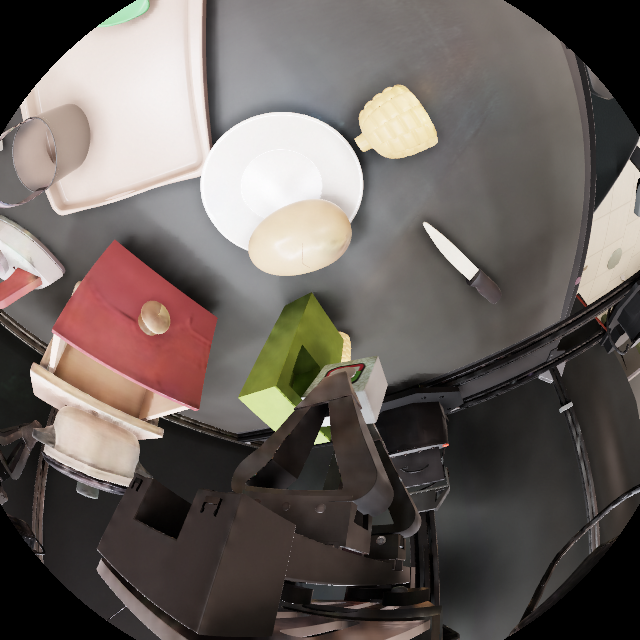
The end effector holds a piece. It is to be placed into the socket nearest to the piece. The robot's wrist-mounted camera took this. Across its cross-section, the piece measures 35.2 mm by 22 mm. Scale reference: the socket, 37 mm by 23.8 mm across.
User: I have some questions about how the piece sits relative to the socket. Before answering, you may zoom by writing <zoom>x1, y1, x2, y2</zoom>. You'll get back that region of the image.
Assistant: <zoom>230, 290, 400, 460</zoom>
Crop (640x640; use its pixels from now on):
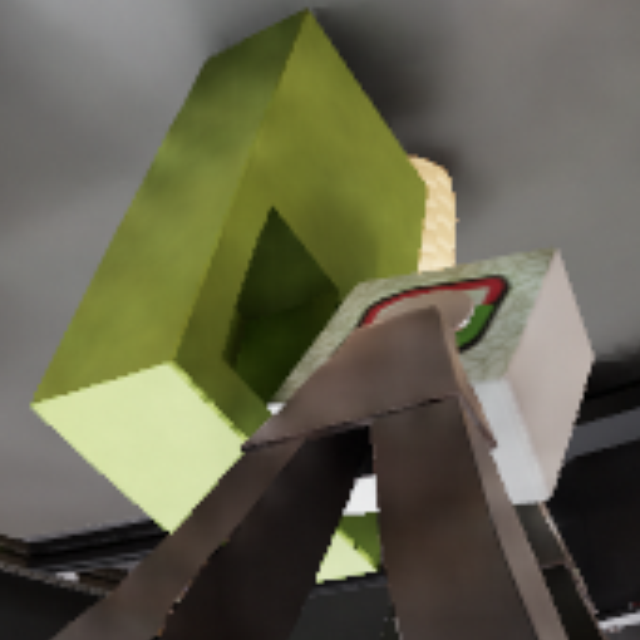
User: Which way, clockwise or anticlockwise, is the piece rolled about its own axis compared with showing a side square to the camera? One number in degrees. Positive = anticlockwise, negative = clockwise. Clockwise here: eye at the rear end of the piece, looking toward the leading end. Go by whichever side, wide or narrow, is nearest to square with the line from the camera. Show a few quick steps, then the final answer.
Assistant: Across its leading end, its midline runs from [314, 339] to [362, 444]
Square to the camera, that would run from [332, 329] to [345, 457]
So it's rolled about 33° anticlockwise
Answer: 33
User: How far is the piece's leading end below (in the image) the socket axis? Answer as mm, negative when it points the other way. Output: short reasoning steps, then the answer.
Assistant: Leading end at [339, 393], socket at [287, 320]
Gap along the axis ≈ 7.3 mm
Pushed straight in, it lands at [301, 404]
Its miss has a component of 84.2 px toward the bottom of the picture
Scale that way ≈ 6.05 px/mm
Offset = 84.2 / 6.05 = 13.9 mm
Answer: 13.9
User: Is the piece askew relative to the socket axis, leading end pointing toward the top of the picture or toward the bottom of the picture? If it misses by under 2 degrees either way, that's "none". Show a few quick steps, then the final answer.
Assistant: Leading end at [339, 393]
30 mm back along its center line: [516, 372]
If it were straight, that would be at [512, 340]
The difference has a component of 31.4 px toward the bottom of the picture
At about 6.8 px/mm, that's 31.4 / 6.8 = 4.6 mm
Its rear end leans asin(4.6 / 30) = 9° that way, so its leading end points toward the top of the picture
Answer: Up
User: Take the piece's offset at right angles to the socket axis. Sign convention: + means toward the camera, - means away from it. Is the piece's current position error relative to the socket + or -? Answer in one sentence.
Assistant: The error is +.
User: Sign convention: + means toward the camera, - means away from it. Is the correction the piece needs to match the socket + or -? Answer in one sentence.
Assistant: The correction is -.
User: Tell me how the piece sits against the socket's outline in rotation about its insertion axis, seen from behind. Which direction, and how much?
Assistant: Clockwise, 15 degrees
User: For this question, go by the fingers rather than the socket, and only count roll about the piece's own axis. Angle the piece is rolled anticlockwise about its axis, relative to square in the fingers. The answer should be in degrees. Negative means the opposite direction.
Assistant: -14
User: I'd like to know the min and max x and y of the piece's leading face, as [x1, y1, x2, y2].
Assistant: [264, 283, 398, 515]
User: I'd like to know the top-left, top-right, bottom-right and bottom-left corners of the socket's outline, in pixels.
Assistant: [270, 201], [341, 292], [307, 448], [219, 355]
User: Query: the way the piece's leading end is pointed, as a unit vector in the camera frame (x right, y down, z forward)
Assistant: [-0.85, 0.23, 0.48]
